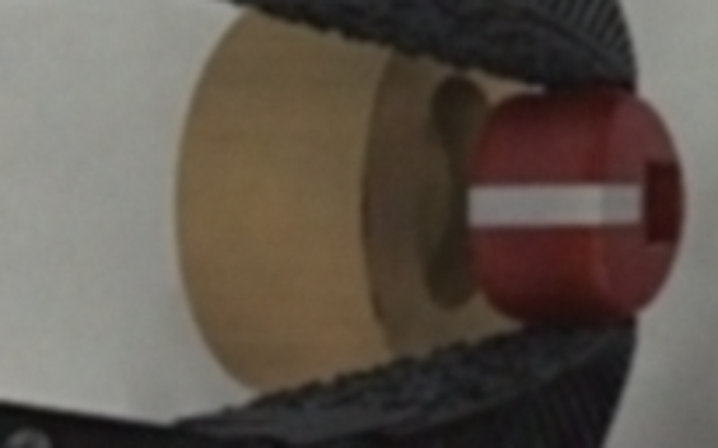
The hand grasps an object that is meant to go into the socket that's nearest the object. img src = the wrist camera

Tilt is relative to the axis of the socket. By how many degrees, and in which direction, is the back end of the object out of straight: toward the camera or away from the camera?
6°, toward the camera

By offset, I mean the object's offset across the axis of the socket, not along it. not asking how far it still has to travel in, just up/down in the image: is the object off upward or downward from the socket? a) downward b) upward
a

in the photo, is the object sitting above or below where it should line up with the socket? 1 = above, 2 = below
2

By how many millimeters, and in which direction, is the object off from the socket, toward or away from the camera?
25 mm toward the camera
